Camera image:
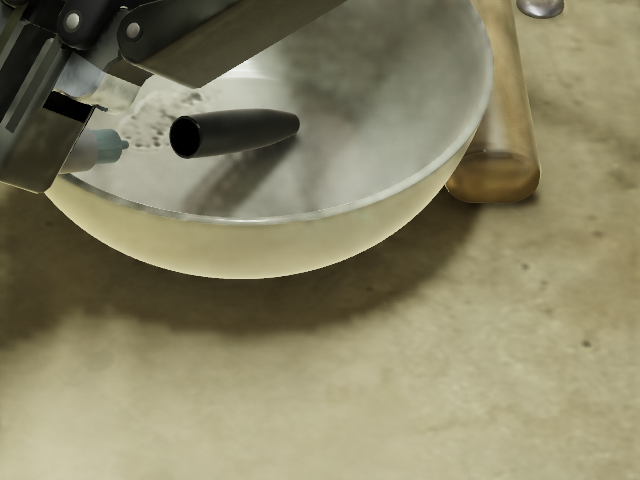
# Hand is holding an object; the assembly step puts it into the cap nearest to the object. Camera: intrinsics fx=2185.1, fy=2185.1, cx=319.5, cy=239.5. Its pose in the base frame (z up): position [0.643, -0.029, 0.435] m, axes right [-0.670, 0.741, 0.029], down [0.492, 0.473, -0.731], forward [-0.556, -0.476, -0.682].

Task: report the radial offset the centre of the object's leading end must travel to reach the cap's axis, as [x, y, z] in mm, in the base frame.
[1.3, -4.4, -2.6]

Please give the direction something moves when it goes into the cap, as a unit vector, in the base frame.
[-0.90, 0.00, -0.44]

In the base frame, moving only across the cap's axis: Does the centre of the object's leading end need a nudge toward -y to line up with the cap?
yes

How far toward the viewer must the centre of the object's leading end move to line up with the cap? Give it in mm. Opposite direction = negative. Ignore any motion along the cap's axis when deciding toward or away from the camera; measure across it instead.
-5.3

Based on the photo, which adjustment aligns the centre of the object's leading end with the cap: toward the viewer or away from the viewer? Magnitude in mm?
away, 5.3 mm

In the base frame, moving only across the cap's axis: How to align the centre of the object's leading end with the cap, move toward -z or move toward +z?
-z

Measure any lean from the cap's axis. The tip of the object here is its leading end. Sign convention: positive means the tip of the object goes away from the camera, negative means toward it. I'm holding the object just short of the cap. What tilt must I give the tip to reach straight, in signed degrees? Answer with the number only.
4.5
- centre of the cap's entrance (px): (185, 137)
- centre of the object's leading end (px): (127, 144)
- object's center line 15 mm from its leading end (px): (86, 148)
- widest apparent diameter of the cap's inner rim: 38 px
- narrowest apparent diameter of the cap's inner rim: 29 px
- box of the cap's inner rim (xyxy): [170, 118, 199, 156]
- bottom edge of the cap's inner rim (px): (187, 156)
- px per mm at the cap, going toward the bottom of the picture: 3.5
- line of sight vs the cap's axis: 40.1°
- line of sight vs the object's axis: 46.1°
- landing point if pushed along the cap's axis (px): (199, 135)
